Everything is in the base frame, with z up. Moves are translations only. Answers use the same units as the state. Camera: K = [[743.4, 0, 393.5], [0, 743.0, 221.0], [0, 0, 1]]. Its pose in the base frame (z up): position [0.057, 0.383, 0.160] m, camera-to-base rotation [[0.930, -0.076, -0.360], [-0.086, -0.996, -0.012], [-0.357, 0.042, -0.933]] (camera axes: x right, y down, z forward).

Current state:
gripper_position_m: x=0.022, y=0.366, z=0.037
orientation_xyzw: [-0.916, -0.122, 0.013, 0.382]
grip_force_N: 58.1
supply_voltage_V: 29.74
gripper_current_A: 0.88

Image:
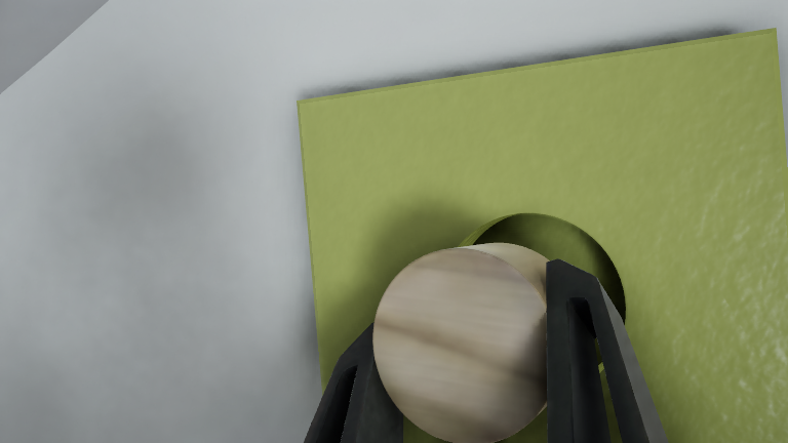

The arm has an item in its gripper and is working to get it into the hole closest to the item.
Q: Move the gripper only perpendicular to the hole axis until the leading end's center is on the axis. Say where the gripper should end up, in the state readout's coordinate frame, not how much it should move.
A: x=0.026, y=0.368, z=0.037

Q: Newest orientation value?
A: [-0.916, -0.122, 0.013, 0.382]
